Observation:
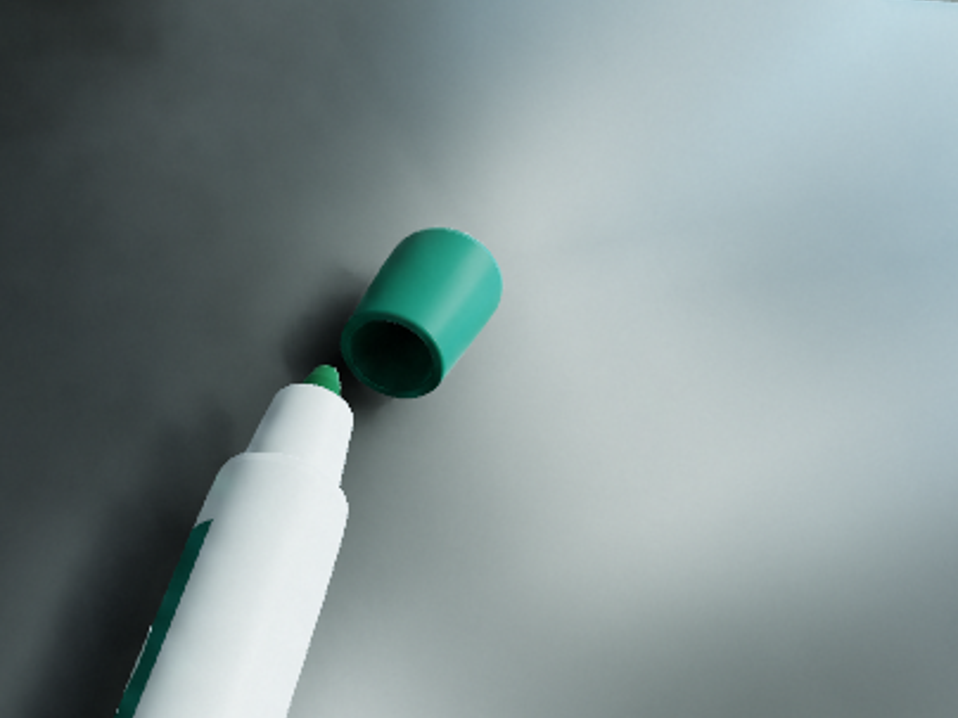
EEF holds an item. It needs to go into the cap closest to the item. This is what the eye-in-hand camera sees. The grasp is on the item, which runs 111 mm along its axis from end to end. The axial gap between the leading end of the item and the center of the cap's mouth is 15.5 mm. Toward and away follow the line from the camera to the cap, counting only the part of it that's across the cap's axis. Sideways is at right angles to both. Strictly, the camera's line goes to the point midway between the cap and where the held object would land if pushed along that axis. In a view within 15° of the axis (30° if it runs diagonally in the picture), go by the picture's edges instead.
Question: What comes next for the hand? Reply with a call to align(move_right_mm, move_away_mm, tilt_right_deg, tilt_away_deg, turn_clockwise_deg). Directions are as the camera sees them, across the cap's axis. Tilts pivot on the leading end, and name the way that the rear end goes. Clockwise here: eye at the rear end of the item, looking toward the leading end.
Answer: align(5.8, 5.7, -14, -3, 0)
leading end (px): (327, 371)
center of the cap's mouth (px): (390, 357)
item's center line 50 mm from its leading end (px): (207, 697)
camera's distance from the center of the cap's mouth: 14.9 cm
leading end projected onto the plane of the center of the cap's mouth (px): (376, 310)
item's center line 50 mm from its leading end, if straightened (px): (117, 632)
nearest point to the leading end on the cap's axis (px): (343, 419)
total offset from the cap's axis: 8.1 mm
